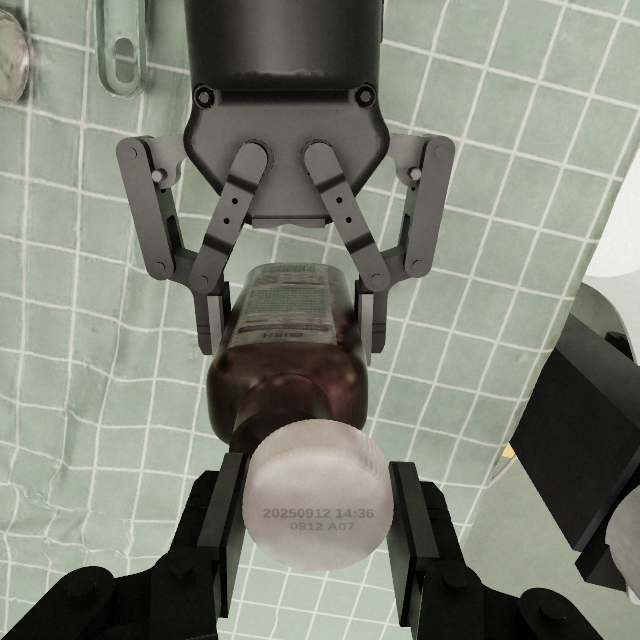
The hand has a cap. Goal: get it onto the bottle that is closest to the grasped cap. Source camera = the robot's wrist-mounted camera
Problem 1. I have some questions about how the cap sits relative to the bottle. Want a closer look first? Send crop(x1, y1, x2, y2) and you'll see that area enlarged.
crop(220, 330, 510, 620)
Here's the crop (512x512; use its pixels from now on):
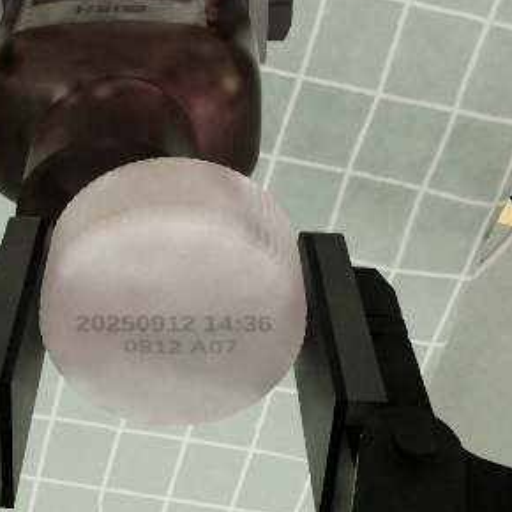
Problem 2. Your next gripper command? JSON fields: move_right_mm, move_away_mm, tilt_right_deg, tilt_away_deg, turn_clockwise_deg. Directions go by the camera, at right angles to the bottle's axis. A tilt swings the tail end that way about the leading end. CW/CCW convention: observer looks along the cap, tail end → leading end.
{"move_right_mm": -11.2, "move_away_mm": 2.6, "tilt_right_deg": 1, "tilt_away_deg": 0, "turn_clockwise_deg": 0}
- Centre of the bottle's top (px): (110, 220)
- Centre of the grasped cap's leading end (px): (173, 262)
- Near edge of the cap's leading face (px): (179, 155)
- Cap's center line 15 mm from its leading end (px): (172, 327)
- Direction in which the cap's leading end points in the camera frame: [0.01, -0.37, 0.93]
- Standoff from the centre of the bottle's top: 14.7 mm
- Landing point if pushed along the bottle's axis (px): (173, 210)
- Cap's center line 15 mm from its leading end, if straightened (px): (174, 327)
